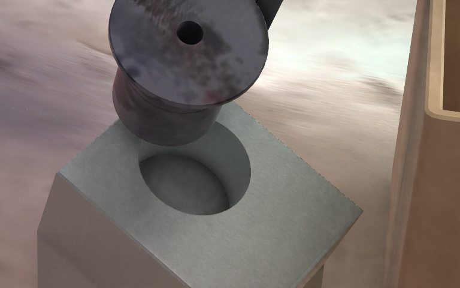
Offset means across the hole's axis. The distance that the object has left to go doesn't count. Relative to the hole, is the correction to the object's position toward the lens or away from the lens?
Toward the lens

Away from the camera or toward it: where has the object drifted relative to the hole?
Away from it

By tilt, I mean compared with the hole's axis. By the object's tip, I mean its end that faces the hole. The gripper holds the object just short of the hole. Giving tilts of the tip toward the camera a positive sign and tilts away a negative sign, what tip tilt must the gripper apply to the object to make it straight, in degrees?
+7°

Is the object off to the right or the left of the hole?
It's off to the left.

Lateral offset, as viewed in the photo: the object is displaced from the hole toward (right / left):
Left

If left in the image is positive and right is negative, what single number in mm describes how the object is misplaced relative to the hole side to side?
+17.4 mm
